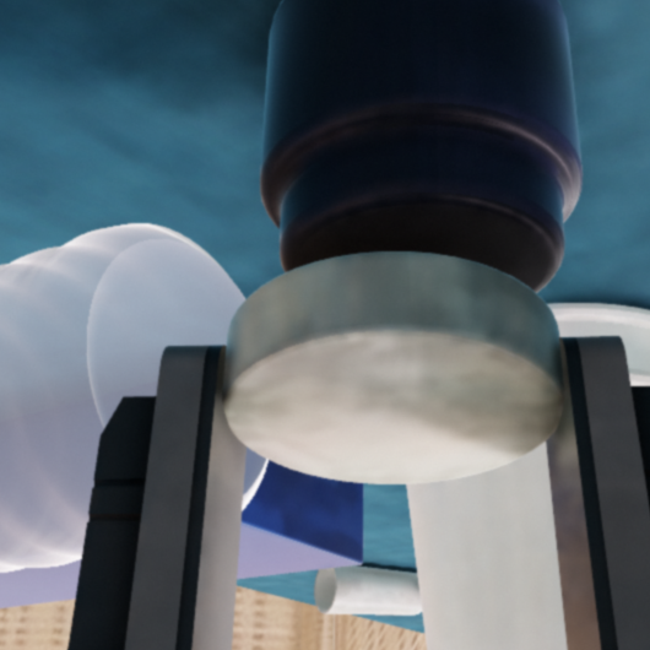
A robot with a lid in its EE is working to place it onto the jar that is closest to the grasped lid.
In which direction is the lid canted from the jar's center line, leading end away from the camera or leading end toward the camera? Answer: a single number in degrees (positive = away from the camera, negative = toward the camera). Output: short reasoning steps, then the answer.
Leading end at [392, 344]
10 mm back along its center line: [393, 417]
If it were straight, that would be at [393, 421]
The difference has a component of 3.3 px toward the camera
At about 2.87 px/mm, that's 3.3 / 2.87 = 1.1 mm
Its rear end leans asin(1.1 / 10) = 6° that way, so its leading end points away from the camera
Answer: 6

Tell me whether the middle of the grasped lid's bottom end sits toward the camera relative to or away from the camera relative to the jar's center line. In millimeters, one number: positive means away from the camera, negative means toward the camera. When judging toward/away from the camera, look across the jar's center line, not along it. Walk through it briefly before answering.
Leading end at [392, 344], jar at [421, 270]
Gap along the axis ≈ 8.3 mm
Pushed straight on, it lands at [392, 283]
Its miss has a component of 12.3 px away from the camera
Scale that way ≈ 3.75 px/mm
Offset = 12.3 / 3.75 = 3.3 mm
Answer: 3.3
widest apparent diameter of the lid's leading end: 332 px
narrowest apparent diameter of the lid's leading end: 169 px
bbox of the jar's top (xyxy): [281, 195, 562, 328]
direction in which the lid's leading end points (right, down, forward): [0.00, -0.87, 0.50]
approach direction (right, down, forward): [0.01, -0.92, 0.39]
